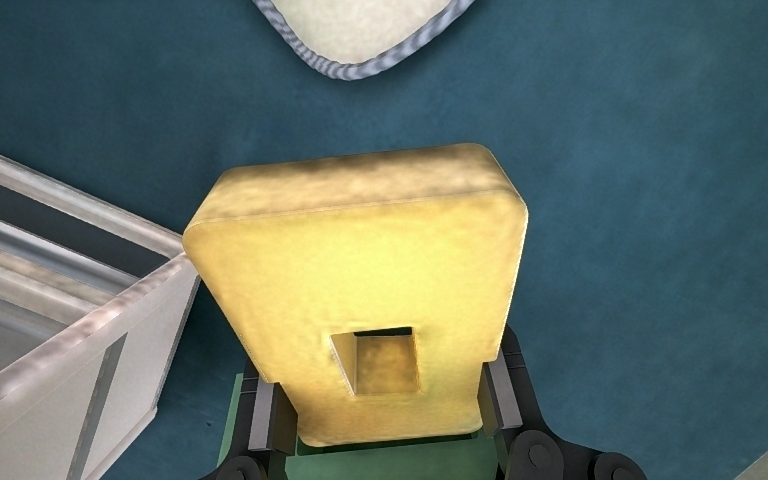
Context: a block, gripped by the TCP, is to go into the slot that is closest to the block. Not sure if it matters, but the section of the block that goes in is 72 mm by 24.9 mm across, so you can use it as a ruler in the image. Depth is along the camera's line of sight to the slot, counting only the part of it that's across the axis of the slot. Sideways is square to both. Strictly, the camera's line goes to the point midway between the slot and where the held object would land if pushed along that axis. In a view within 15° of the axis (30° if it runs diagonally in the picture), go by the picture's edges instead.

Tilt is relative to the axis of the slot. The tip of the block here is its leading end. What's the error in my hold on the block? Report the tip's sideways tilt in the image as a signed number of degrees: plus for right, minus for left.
-8.3°

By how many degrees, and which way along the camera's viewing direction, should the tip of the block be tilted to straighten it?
7.3° away from the camera

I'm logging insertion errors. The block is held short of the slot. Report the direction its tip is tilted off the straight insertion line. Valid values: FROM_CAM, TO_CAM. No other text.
TO_CAM

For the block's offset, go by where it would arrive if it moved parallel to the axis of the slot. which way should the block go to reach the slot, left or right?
left

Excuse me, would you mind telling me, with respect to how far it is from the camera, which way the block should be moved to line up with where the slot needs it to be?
Farther from the camera
